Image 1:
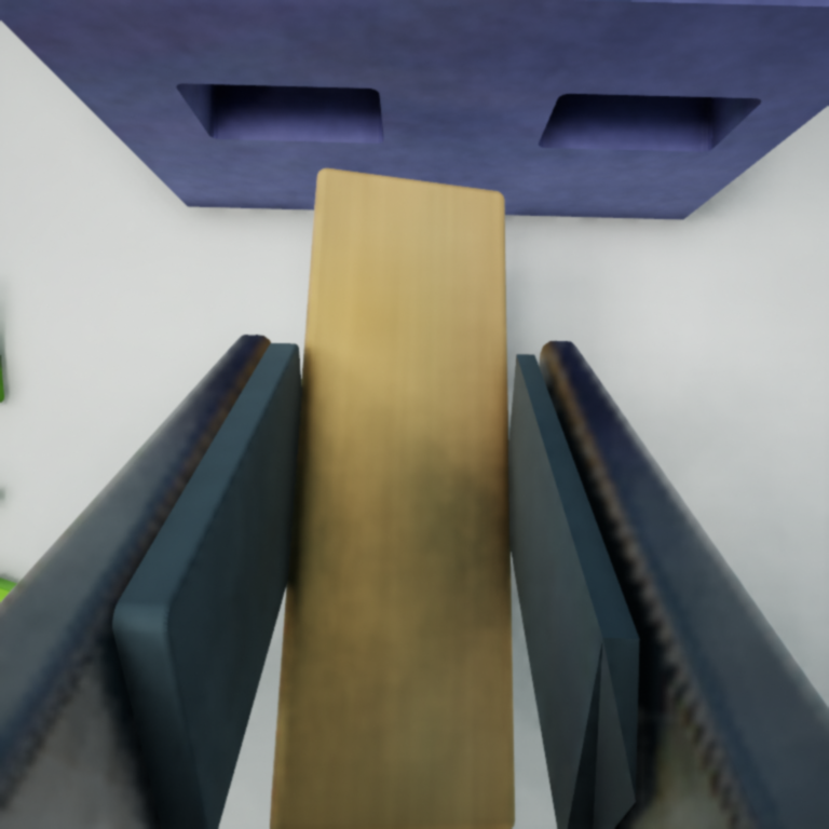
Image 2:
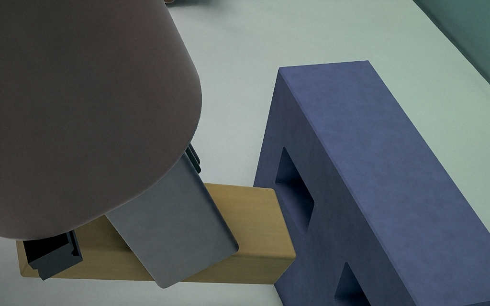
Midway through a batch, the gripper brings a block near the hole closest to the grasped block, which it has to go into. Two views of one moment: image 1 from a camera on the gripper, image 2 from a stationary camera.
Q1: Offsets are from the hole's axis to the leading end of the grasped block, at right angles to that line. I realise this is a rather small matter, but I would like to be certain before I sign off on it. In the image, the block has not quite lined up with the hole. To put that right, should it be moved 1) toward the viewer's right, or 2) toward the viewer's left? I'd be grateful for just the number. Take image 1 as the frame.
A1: 2
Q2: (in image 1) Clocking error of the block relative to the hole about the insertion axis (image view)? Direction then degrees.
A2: CW 10 deg
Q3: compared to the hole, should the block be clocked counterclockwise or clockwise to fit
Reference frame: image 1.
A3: counterclockwise
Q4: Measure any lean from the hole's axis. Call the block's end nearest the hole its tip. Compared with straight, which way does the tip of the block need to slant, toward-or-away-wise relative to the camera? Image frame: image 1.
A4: Toward the camera
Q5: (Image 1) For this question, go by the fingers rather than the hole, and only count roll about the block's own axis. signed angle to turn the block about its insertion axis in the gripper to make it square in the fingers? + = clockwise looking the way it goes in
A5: -11°
